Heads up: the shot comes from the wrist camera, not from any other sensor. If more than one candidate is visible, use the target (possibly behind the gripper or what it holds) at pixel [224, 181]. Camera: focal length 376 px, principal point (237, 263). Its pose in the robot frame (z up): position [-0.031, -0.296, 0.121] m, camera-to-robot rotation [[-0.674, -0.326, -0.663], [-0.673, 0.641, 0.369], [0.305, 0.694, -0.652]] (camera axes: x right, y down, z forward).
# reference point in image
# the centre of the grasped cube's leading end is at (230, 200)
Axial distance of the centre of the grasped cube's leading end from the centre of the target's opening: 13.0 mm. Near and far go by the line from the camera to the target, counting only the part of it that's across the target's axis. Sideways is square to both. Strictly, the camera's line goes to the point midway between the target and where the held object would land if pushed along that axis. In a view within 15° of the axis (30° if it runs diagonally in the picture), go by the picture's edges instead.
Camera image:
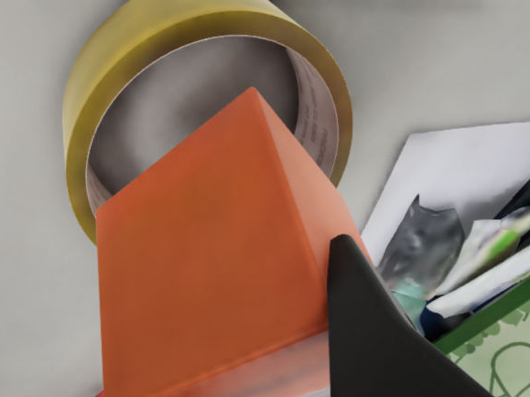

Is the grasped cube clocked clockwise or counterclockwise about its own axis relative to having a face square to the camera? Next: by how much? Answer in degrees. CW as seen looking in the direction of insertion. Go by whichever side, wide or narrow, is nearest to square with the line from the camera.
27° counterclockwise

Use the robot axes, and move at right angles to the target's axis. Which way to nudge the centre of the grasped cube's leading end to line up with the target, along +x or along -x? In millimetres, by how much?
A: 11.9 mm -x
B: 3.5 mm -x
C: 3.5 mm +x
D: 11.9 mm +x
B

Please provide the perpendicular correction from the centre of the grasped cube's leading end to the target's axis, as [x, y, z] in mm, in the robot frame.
[-3.5, 0.7, 0.0]

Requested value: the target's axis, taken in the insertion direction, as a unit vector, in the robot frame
[0.00, 0.00, -1.00]

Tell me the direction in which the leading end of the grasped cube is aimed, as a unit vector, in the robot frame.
[0.12, -0.23, -0.97]

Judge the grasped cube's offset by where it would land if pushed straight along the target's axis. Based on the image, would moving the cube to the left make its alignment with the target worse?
Yes

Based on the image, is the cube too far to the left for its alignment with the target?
Yes

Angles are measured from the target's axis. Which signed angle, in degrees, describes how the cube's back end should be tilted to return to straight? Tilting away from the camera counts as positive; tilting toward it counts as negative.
-12°

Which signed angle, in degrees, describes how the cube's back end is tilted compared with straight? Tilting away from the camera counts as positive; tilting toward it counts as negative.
+12°

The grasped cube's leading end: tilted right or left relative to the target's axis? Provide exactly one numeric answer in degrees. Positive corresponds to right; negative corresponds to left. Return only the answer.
9

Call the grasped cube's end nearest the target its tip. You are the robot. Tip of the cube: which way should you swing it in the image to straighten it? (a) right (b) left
b

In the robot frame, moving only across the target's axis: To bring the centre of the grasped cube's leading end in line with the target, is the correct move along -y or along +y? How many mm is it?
0.7 mm +y

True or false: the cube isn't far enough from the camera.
True

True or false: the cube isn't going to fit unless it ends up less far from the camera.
False
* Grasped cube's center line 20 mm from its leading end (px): (247, 264)
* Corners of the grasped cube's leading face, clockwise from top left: (93, 209), (251, 81), (344, 192), (218, 265)
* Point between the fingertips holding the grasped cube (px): (253, 310)
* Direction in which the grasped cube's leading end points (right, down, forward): [-0.22, -0.85, 0.47]
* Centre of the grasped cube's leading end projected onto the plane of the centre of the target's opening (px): (217, 174)
